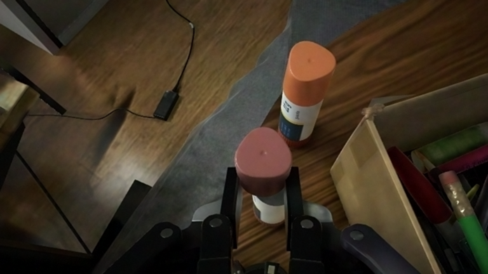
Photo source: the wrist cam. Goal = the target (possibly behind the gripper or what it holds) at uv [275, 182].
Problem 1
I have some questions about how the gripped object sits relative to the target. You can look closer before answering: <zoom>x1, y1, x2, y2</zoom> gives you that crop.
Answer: <zoom>210, 100, 340, 230</zoom>
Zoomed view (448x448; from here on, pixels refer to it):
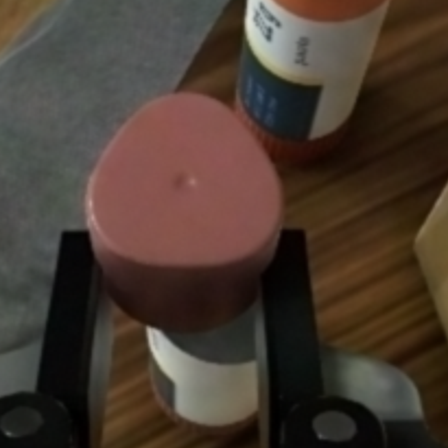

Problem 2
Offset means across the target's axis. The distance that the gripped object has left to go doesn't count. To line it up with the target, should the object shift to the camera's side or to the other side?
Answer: the camera's side

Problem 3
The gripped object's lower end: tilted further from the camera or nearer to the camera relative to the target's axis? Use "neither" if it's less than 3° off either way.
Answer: Nearer

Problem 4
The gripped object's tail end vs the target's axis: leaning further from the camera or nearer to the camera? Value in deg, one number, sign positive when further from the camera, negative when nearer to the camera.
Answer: 5

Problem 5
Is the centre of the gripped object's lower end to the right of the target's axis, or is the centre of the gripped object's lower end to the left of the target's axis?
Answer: Left

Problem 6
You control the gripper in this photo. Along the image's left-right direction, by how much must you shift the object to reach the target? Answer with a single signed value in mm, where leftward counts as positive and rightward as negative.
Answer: -7 mm

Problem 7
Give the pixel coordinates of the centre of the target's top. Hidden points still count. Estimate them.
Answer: (226, 282)

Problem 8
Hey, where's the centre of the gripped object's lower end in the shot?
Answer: (183, 246)

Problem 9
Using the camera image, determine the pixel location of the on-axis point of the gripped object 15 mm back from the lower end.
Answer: (184, 209)

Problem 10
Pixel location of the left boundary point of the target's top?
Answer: (143, 273)

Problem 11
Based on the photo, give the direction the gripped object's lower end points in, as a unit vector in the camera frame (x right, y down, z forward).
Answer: [0.04, 0.44, 0.90]

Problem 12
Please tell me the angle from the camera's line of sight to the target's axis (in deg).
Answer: 15

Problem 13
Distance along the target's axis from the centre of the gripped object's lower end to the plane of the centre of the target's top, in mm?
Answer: Hard to tell when looking along the axis: roughly 0 to 20 mm. A look from the side would help.

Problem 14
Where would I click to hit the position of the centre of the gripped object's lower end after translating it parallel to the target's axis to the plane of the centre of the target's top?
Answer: (182, 269)

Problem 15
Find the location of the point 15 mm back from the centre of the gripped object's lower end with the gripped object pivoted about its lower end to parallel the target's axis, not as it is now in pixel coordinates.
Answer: (184, 217)
